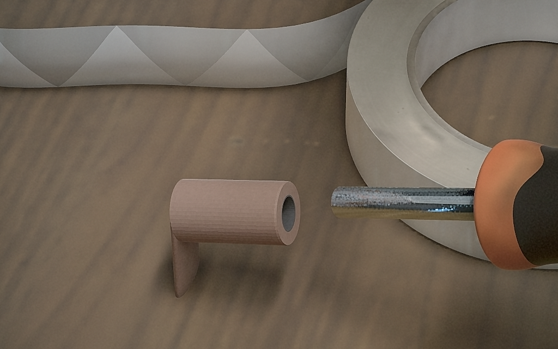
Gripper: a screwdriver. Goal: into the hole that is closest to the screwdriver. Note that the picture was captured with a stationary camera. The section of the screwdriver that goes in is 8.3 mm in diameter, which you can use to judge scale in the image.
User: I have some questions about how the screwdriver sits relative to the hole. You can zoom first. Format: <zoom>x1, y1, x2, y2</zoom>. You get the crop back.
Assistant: <zoom>240, 100, 480, 340</zoom>
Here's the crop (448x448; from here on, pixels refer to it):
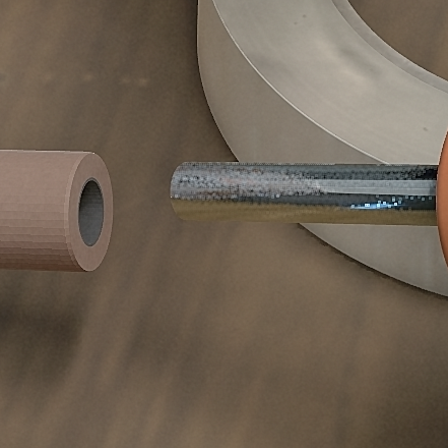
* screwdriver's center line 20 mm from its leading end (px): (304,192)
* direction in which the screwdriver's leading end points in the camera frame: [-0.81, 0.00, 0.58]
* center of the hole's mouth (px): (91,212)
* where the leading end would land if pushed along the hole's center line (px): (106,188)
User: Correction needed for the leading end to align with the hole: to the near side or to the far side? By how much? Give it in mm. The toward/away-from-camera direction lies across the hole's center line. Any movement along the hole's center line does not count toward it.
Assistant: 5.6 mm to the near side
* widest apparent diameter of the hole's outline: 64 px
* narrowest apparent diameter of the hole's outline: 24 px
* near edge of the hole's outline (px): (78,211)
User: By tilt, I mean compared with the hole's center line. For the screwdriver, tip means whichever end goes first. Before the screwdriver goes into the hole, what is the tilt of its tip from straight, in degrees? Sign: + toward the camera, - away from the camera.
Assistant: -13.1°
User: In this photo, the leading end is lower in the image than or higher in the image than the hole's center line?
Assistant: higher
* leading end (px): (185,190)
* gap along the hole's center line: 12.2 mm
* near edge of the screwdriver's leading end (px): (169,190)
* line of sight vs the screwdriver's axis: 56.3 degrees
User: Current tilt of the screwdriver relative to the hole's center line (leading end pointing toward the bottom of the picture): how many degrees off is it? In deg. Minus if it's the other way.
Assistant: 0.4
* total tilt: 13.1 degrees
